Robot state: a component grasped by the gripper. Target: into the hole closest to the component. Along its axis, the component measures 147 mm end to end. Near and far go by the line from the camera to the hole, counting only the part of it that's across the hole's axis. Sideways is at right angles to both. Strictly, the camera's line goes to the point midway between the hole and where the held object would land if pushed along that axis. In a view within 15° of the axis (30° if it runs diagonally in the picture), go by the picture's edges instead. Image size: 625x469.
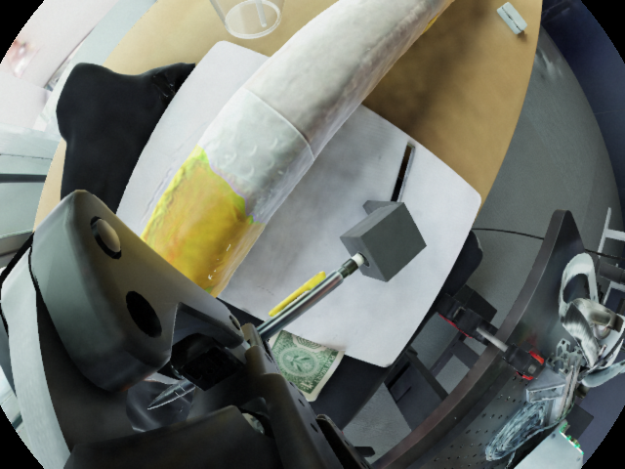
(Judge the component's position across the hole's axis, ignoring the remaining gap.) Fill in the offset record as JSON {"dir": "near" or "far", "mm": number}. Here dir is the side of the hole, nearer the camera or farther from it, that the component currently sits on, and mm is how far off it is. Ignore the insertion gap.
{"dir": "near", "mm": 4}
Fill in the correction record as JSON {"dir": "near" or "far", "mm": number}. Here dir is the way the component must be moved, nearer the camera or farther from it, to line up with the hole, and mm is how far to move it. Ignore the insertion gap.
{"dir": "far", "mm": 4}
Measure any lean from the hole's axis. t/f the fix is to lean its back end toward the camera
false
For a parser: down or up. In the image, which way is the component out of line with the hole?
up
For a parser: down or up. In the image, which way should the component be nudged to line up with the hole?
down
